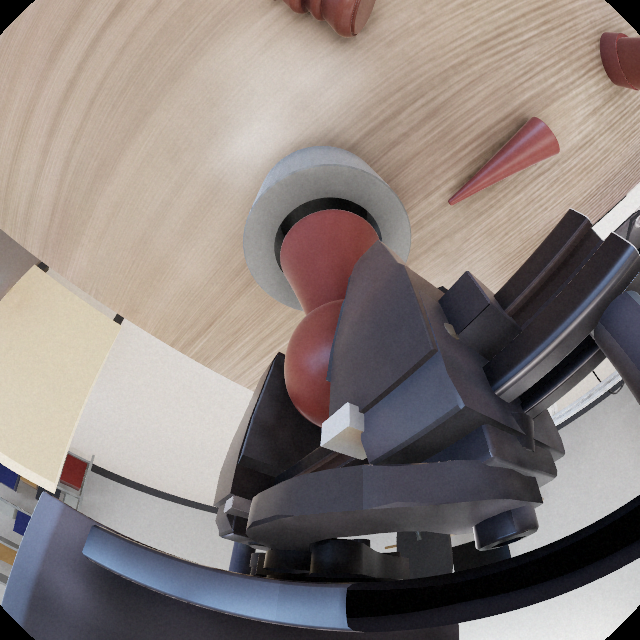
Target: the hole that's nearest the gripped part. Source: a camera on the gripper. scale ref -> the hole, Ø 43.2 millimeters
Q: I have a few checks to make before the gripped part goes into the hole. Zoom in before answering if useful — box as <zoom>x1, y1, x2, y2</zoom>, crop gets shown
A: <zoom>210, 130, 420, 340</zoom>
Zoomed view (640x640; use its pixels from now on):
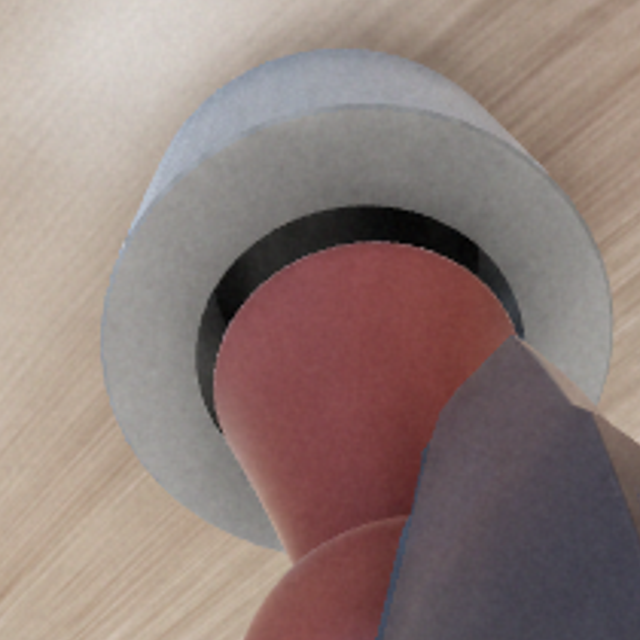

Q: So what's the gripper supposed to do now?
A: It's lined up and straight, so push it straight in.

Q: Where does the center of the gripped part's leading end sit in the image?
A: (368, 379)

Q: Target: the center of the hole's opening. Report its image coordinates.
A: (362, 362)

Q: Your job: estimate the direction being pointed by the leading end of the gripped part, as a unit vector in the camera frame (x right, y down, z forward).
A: [-0.08, -0.67, 0.74]

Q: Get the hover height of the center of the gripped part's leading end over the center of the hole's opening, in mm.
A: 4.1 mm

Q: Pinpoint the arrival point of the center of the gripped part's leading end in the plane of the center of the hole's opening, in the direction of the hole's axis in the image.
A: (365, 363)
